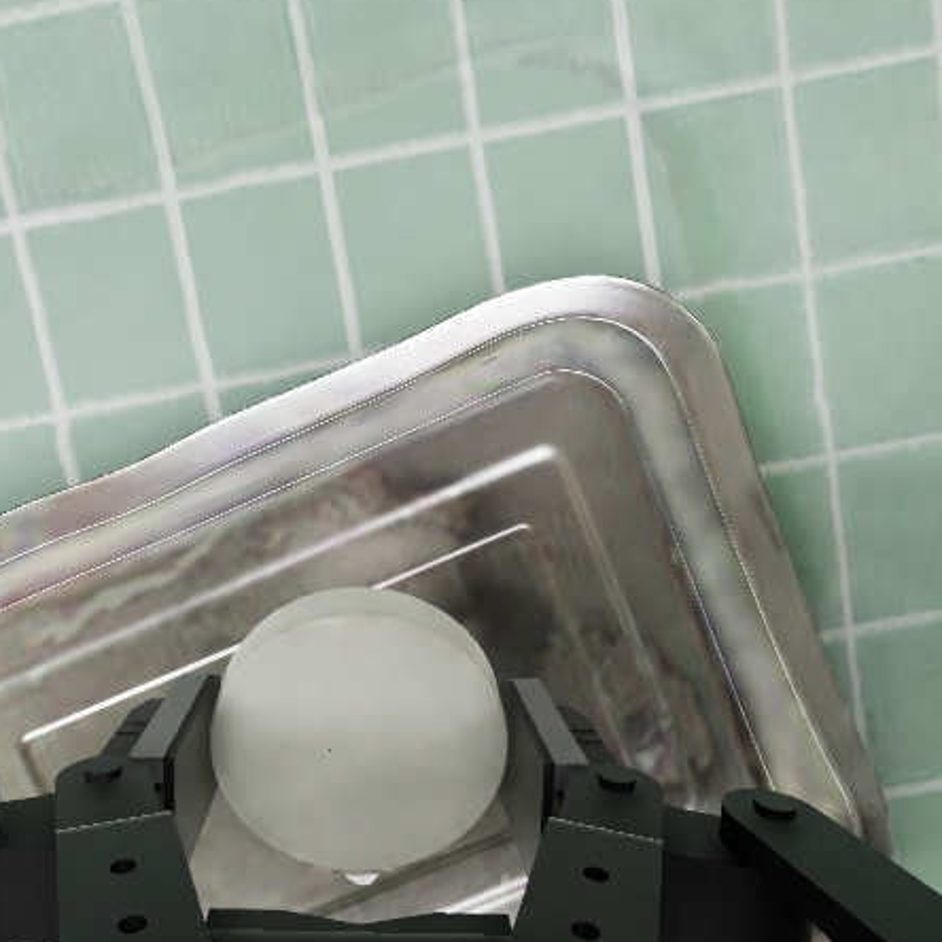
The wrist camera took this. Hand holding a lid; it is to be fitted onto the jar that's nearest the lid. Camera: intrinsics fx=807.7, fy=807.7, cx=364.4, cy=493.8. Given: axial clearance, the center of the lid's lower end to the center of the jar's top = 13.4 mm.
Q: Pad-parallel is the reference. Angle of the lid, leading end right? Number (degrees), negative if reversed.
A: 0

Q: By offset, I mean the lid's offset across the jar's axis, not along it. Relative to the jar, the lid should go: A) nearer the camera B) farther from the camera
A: B

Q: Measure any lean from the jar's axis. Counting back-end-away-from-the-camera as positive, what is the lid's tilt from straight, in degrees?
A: 11 degrees
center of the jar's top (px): x=356, y=773
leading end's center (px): x=359, y=714
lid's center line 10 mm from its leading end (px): x=358, y=746
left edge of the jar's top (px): x=246, y=775
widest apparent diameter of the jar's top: 220 px
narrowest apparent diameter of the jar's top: 206 px
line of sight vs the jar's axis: 26 deg
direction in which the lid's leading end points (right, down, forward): [0.00, -0.30, 0.95]
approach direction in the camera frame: [-0.02, -0.12, 0.99]
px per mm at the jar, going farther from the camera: 4.5
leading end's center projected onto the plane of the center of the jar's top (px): x=359, y=689
